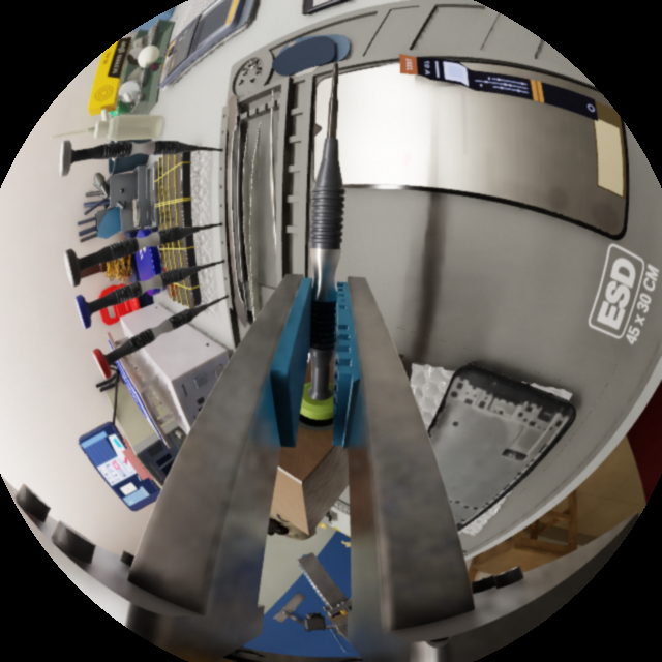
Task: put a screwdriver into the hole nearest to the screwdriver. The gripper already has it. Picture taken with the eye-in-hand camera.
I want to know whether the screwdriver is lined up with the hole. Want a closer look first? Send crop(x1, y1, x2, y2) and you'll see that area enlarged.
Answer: crop(200, 180, 450, 430)
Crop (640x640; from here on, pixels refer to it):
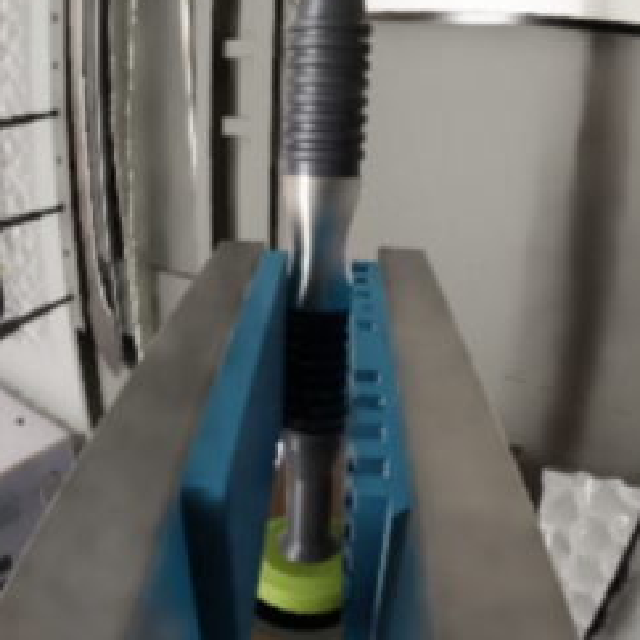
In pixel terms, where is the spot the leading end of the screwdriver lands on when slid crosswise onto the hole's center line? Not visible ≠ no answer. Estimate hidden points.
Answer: (304, 573)
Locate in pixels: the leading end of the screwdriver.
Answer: (307, 572)
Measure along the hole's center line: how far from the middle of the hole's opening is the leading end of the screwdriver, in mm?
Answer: 1.9 mm
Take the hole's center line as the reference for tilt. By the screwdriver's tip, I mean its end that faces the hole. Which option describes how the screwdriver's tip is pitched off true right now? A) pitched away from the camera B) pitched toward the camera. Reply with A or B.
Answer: B
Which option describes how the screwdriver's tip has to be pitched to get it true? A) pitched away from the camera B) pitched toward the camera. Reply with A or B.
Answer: A
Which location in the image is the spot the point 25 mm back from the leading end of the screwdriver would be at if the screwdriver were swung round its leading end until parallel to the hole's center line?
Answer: (308, 435)
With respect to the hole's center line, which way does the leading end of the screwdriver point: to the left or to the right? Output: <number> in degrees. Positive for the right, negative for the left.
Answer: -1.2
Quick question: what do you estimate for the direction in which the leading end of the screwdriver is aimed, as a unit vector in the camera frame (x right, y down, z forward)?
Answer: [-0.05, 0.91, 0.41]
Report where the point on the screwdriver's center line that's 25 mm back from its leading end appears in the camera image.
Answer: (312, 431)
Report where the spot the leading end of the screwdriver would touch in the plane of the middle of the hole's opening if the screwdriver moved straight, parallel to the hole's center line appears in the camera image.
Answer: (307, 581)
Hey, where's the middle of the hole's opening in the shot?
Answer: (304, 582)
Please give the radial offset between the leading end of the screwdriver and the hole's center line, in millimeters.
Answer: 0.5
